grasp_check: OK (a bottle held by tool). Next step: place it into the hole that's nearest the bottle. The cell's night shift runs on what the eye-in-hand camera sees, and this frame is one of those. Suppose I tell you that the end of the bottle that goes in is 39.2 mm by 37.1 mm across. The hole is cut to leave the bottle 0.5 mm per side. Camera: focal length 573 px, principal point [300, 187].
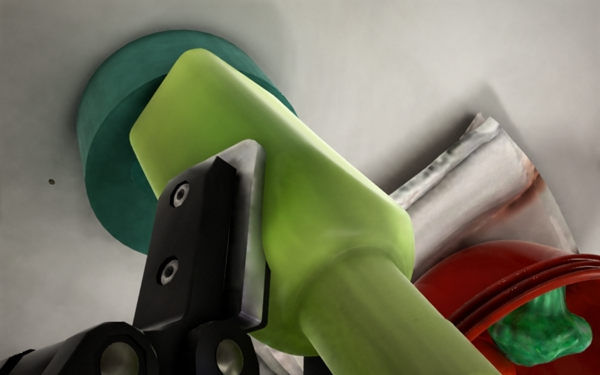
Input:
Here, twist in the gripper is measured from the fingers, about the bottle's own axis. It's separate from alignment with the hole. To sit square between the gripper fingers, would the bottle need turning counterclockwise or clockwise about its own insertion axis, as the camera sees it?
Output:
Clockwise
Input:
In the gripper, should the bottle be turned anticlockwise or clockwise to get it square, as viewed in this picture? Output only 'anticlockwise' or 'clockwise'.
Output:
clockwise
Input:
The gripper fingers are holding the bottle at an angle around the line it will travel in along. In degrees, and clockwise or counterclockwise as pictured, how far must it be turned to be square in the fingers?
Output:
4 degrees, clockwise
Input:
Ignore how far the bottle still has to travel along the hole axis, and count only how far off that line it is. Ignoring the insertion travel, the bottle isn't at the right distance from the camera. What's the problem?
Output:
It's too close to the camera.
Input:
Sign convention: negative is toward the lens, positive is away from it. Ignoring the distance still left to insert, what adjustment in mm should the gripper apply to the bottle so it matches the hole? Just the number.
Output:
23.6
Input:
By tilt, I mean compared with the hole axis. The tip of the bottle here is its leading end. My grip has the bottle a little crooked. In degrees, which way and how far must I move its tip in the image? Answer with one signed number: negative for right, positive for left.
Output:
-3°
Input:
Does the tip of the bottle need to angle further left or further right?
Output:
Further right
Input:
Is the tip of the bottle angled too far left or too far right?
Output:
Too far left
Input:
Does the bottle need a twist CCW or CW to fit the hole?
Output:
It needs a 16° twist CW.
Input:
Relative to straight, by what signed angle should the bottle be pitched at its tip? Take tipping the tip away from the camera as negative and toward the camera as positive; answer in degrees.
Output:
+2°
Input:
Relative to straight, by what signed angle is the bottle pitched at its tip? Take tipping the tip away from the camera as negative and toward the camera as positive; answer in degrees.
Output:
-2°
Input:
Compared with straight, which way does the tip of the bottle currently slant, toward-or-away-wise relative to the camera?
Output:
Away from the camera
